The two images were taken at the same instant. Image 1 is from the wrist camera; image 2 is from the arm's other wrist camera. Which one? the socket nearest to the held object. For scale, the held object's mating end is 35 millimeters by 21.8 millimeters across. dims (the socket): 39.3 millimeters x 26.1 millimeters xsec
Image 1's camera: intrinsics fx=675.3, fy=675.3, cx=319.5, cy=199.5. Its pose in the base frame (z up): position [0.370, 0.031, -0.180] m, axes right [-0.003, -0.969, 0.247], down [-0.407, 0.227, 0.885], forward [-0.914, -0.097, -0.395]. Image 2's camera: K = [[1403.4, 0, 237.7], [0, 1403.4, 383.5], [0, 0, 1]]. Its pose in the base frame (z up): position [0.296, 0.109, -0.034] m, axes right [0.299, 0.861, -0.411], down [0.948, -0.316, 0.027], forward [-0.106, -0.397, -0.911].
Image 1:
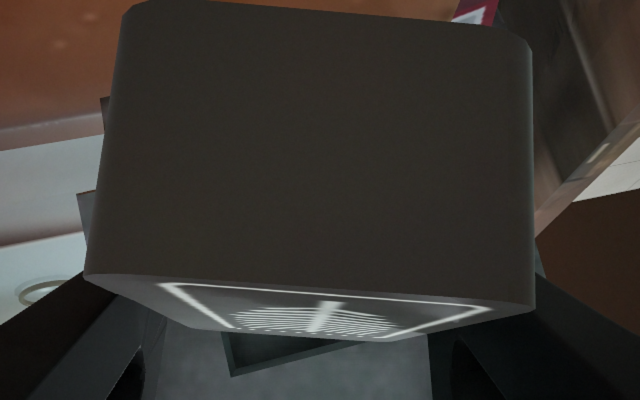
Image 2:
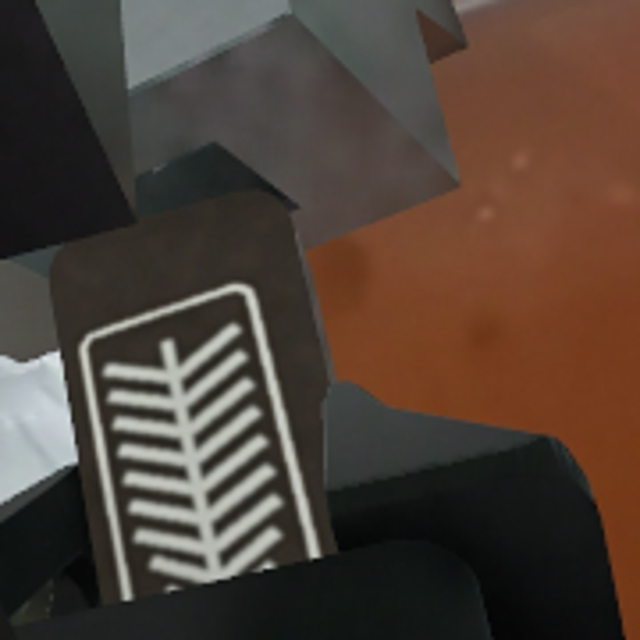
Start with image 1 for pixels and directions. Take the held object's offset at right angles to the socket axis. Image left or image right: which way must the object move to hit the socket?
Image right
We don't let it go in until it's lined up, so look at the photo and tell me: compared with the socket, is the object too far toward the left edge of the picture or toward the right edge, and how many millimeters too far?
Toward the left edge, 4.2 mm
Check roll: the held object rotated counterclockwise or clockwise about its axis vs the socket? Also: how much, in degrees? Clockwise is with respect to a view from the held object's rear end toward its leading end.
clockwise, 18°
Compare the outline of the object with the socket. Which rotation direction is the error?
Clockwise
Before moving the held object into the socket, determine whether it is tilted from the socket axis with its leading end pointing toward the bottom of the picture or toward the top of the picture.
down
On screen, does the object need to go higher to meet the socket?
No
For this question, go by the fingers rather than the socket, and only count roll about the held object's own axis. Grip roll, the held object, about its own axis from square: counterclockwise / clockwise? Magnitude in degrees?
clockwise, 1°
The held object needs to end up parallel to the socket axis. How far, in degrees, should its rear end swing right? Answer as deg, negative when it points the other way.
1
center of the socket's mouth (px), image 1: (317, 282)
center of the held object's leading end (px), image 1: (295, 275)
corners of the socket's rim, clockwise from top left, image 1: (199, 239), (399, 191), (435, 324), (230, 377)
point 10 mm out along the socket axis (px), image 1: (321, 280)
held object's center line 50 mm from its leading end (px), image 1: (301, 216)
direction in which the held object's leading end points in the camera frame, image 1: [-0.05, 0.24, 0.97]
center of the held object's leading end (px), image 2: (176, 238)
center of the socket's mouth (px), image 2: (144, 226)
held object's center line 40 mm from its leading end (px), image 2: (235, 503)
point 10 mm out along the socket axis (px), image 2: (154, 287)
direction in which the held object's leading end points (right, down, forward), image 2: [-0.21, -0.94, 0.27]
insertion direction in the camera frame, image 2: [-0.17, -0.92, 0.35]
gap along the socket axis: 2.9 mm
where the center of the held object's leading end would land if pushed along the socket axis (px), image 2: (173, 221)
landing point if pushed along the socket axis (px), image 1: (295, 276)
